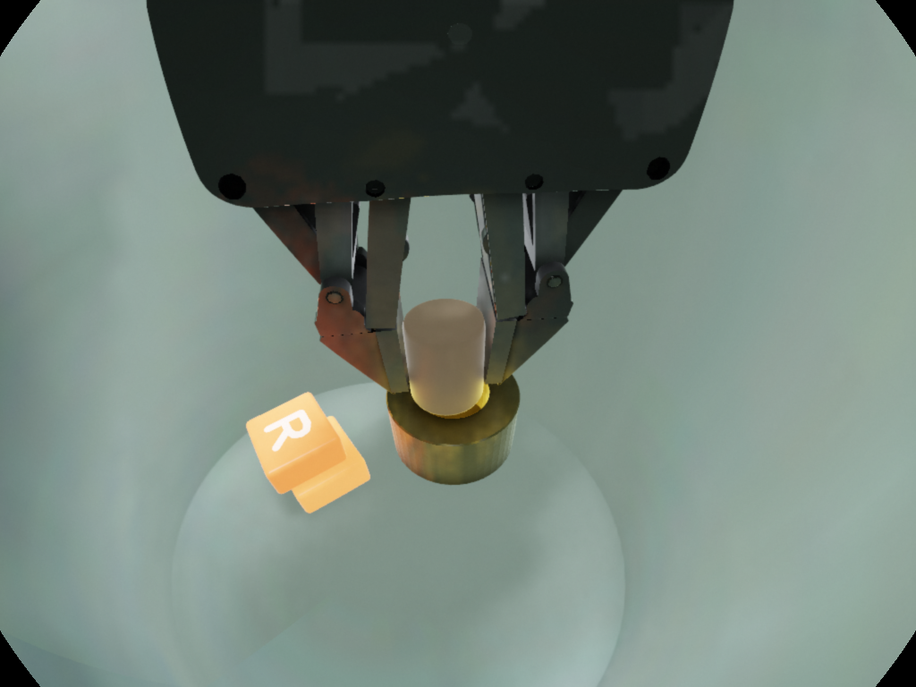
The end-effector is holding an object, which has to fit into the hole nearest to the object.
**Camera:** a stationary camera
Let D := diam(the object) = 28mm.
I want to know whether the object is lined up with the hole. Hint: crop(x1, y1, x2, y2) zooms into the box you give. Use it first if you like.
crop(360, 310, 520, 470)
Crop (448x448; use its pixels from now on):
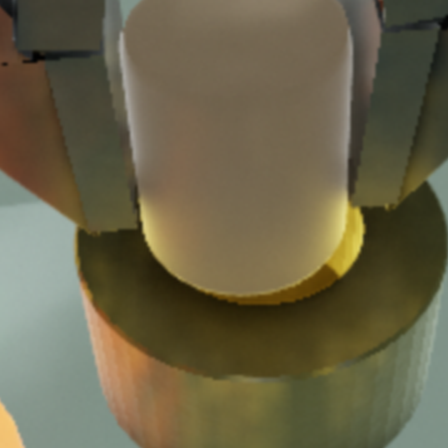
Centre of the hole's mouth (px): (261,225)
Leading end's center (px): (244,224)
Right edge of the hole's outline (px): (363,223)
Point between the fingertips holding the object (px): (234,128)
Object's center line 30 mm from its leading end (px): (237,49)
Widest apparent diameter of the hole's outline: 204 px
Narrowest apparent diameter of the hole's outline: 147 px
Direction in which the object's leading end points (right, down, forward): [0.01, 0.78, 0.62]
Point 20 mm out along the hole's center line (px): (259,116)
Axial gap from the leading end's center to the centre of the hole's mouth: 1.7 mm
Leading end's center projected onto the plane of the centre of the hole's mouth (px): (245,233)
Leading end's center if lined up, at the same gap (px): (261,217)
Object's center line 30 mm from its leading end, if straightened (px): (239,49)

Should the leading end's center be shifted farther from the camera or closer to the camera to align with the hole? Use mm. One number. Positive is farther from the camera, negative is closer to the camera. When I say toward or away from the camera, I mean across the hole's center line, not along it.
1.3

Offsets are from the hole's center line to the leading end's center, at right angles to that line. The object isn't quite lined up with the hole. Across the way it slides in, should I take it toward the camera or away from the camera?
away

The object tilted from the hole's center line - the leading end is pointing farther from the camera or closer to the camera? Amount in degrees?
0 degrees
